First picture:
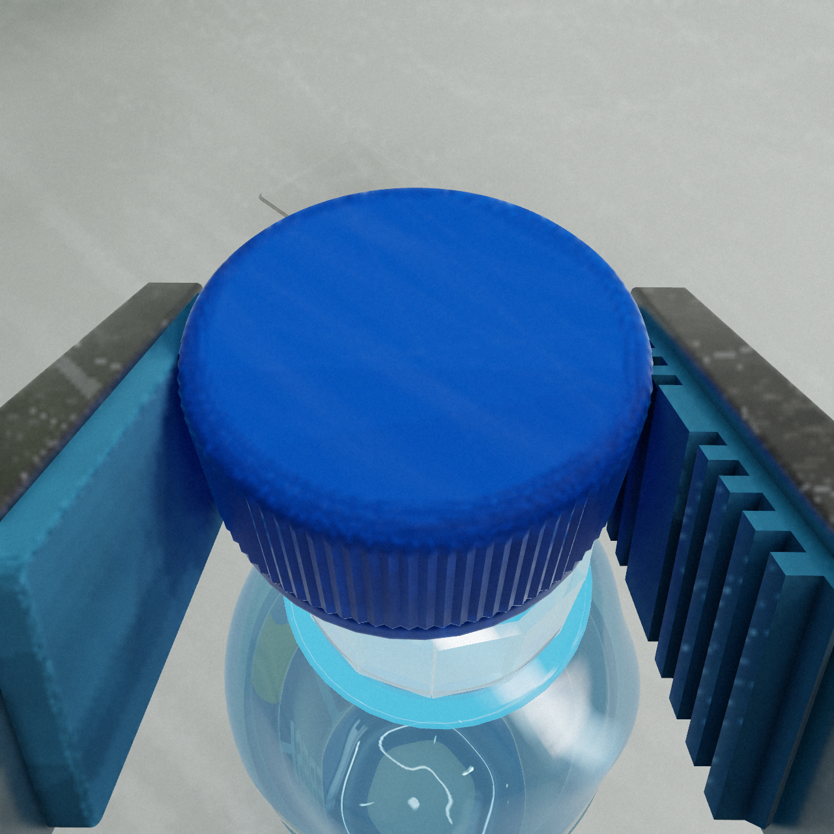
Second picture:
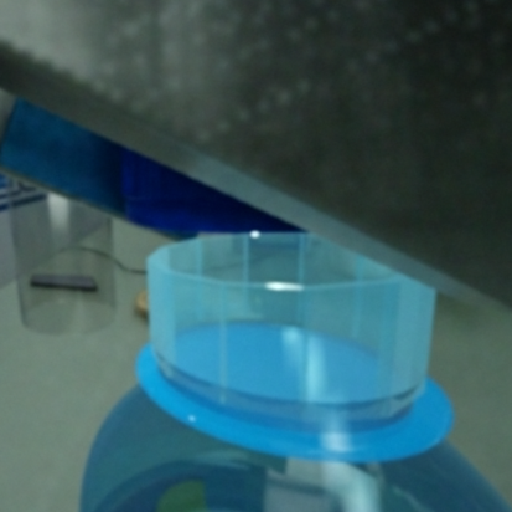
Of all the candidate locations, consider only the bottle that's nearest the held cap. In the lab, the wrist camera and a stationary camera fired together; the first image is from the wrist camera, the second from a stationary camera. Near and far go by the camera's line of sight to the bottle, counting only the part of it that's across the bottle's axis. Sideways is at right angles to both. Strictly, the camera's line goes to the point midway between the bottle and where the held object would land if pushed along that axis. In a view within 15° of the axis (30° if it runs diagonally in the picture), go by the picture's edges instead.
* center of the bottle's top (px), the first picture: [442, 493]
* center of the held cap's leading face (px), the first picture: [415, 458]
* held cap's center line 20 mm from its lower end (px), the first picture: [415, 328]
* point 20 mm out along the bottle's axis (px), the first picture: [450, 384]
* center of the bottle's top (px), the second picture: [269, 254]
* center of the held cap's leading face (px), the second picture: [258, 213]
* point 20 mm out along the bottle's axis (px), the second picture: [272, 120]
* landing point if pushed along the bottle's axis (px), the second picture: [257, 250]
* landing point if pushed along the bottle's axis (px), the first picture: [415, 486]

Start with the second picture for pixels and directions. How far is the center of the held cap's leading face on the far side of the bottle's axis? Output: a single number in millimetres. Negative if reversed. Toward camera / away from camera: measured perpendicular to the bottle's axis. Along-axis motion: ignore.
2.8

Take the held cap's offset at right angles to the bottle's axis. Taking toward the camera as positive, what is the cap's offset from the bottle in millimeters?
-2.8 mm

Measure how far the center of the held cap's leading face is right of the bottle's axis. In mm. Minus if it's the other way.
-1.6

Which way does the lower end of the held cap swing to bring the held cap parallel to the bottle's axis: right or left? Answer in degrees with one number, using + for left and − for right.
-1

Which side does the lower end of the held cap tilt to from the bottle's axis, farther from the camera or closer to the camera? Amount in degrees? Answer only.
closer, 1°

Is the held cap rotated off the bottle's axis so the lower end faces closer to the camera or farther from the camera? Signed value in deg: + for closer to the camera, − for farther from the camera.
1
